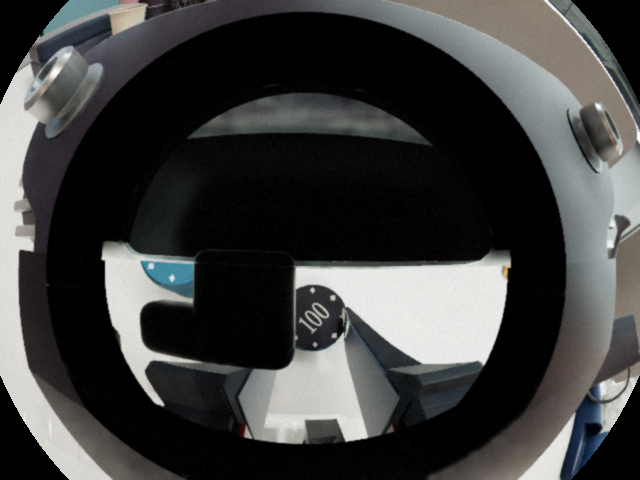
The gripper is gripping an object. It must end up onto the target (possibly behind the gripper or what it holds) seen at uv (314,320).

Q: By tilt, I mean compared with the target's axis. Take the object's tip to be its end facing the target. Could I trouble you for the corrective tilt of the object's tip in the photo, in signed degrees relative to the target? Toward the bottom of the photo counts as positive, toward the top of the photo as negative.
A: +24°

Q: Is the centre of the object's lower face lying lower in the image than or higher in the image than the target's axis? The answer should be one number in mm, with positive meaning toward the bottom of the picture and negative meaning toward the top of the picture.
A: -0.2

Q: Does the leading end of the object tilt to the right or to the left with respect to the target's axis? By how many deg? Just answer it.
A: 14 degrees right

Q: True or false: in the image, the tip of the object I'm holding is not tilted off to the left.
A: True
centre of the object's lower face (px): (313, 317)
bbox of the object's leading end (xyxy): [280, 284, 346, 347]
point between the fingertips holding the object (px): (313, 315)
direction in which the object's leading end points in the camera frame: [-0.06, 0.10, 0.99]
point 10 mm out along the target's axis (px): (319, 317)
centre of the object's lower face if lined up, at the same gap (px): (319, 317)
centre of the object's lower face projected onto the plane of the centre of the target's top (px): (308, 319)
